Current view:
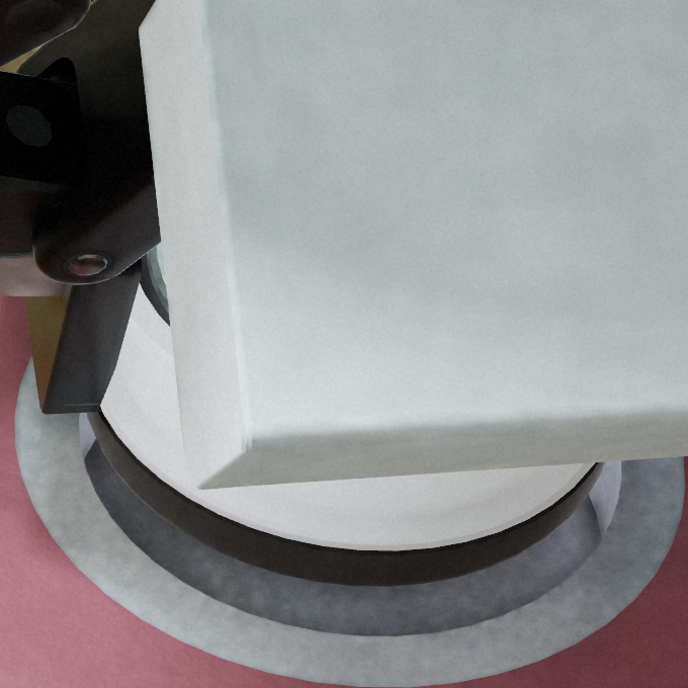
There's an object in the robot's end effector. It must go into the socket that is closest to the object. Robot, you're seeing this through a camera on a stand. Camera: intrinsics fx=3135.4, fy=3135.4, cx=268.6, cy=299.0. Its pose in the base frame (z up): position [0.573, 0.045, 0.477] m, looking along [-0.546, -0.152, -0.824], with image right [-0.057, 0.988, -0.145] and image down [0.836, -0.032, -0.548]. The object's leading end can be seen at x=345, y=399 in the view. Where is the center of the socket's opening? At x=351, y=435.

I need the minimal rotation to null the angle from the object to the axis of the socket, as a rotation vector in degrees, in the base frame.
[0, 0, 0]
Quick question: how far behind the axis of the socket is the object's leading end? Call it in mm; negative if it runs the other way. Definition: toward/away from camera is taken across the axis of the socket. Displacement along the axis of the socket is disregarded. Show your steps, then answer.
Leading end at x=345, y=399, socket at x=351, y=435
Gap along the axis ≈ 3.0 mm
Pushed straight in, it lands at x=343, y=416
Its miss has a component of 17.9 px away from the viewer
Scale that way ≈ 5.08 px/mm
Offset = 17.9 / 5.08 = 3.5 mm
So: 3.5
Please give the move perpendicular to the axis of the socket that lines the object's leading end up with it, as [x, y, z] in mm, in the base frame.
[3.5, 1.3, 0.7]
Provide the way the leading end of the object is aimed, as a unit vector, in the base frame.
[0.28, -0.22, -0.93]
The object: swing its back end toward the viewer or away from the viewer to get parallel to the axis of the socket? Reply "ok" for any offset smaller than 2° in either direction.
ok
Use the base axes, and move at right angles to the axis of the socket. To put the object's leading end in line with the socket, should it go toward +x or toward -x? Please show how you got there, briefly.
Move to the right ≈ 1.4 mm, along [0.08, 0.98, -0.20]
Move away from the viewer ≈ -3.5 mm, along [-0.96, 0.02, -0.29]
x: 1.4 × 0.08 + -3.5 × -0.96 = 3.5 mm
So: +x
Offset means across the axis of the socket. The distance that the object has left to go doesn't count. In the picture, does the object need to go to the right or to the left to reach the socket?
It needs to go to the right.
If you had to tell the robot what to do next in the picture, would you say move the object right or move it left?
I'd say move it right.
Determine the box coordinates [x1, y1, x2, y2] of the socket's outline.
[79, 259, 621, 636]
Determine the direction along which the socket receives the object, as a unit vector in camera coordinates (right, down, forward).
[-0.09, 0.75, 0.65]
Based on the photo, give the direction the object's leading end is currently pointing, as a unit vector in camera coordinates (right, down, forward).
[-0.10, 0.76, 0.65]
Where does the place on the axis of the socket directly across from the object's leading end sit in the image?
x=353, y=419
